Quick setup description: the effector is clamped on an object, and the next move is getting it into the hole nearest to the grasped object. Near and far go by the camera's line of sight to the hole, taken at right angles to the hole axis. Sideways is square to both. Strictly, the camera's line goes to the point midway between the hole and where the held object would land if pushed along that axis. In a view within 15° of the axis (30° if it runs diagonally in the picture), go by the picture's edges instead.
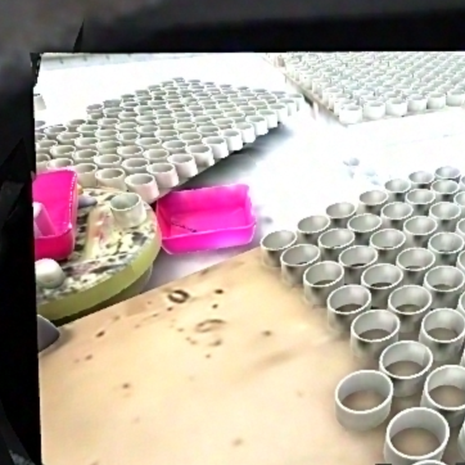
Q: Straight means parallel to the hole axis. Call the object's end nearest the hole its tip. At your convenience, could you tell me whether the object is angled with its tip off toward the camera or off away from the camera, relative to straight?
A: Toward
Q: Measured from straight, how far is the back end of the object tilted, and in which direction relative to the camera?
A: 4°, away from the camera
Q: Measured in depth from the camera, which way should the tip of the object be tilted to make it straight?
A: Away from the camera
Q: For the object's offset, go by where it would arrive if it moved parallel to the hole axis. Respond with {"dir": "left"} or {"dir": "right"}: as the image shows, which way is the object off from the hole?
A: {"dir": "right"}
